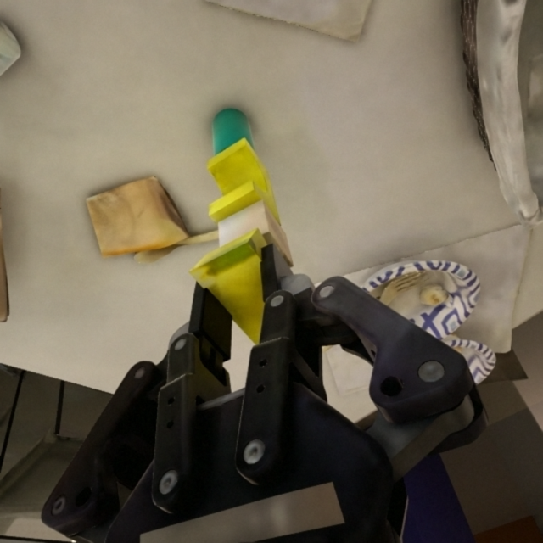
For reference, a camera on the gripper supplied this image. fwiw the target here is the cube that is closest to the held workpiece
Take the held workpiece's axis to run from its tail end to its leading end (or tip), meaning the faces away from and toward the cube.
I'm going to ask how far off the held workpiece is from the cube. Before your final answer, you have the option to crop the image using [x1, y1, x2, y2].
[160, 200, 350, 390]
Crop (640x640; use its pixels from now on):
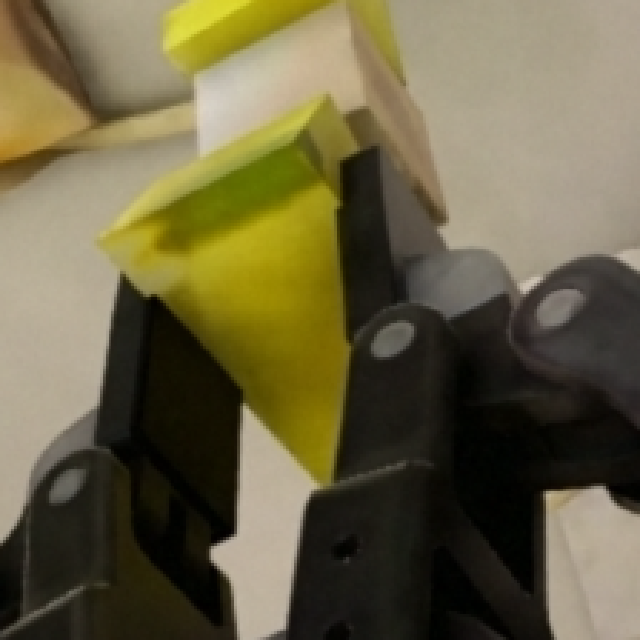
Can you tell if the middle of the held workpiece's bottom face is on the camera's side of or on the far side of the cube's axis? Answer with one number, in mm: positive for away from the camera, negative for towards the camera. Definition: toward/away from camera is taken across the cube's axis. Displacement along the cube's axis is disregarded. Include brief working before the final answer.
Leading end at (341, 315), cube at (328, 206)
Gap along the axis ≈ 16.6 mm
Pushed straight on, it lands at (329, 239)
Its miss has a component of 32.0 px away from the camera
Scale that way ≈ 4.75 px/mm
Offset = 32.0 / 4.75 = 6.7 mm
=> 6.7
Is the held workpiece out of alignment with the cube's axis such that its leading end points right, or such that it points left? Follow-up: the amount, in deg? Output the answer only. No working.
11° right
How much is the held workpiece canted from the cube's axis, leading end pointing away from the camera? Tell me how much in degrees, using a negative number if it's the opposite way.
27
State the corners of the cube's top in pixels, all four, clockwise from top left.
(196, 188), (367, 101), (454, 223), (294, 299)
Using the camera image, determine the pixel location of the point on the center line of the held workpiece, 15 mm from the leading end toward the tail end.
(325, 354)
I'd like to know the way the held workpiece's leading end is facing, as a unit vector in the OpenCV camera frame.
[0.12, -0.30, 0.95]
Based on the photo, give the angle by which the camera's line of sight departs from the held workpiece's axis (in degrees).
22
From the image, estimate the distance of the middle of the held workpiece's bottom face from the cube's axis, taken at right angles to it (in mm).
6.8
